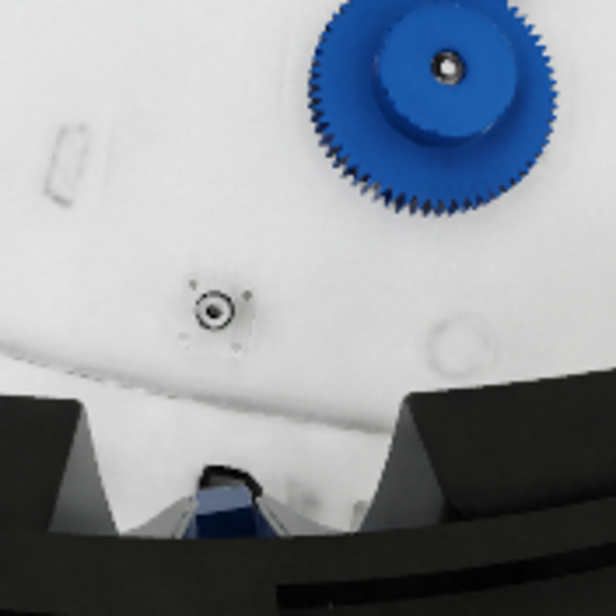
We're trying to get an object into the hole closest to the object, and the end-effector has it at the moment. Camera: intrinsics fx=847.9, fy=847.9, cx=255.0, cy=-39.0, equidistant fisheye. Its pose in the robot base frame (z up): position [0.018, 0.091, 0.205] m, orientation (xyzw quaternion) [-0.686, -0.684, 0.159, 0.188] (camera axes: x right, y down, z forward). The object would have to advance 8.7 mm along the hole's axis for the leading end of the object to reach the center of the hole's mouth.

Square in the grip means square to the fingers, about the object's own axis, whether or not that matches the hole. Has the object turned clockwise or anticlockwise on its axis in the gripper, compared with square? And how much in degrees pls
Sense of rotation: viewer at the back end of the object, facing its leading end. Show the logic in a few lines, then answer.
Across its leading end, its midline runs from [205, 528] to [249, 521]
Square in the fingers, that would run from [204, 525] to [249, 524]
So it's rolled about 10° anticlockwise
Answer: 10° anticlockwise

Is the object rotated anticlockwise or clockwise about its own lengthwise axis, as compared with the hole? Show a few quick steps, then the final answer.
Across its leading end, its midline runs from [205, 528] to [249, 521]
Matched to the hole, that would run from [205, 521] to [249, 528]
So it's rolled about 22° anticlockwise
Answer: Anticlockwise

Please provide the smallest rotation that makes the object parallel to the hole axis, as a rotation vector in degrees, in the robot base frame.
[0, -7, 0]

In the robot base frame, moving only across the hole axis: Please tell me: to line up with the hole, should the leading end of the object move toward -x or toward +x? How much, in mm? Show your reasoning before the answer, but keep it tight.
Move to the right ≈ -0.3 mm, along [0.01, 1.00, 0.00]
Move toward the bottom of the picture ≈ 0.0 mm, along [1.00, -0.01, 0.00]
x: -0.3 × 0.01 + 0.0 × 1.0 = 0.0 mm
Answer: 0.0 mm

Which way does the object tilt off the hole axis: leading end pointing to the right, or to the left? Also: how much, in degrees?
1° left

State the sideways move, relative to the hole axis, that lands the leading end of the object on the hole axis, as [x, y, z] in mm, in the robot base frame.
[0.0, -0.3, 0.0]

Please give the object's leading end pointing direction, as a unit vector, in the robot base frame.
[-0.12, -0.01, -0.99]

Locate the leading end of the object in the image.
[227, 525]

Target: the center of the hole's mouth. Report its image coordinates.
[225, 518]

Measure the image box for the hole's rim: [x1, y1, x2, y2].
[195, 474, 253, 558]

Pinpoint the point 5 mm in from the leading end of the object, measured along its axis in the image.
[227, 531]

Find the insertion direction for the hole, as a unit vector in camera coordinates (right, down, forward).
[-0.04, 0.48, 0.88]

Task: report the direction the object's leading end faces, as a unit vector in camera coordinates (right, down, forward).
[-0.05, 0.36, 0.93]

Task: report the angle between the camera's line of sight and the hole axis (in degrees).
9

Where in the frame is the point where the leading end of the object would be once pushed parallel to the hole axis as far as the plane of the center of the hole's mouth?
[227, 518]
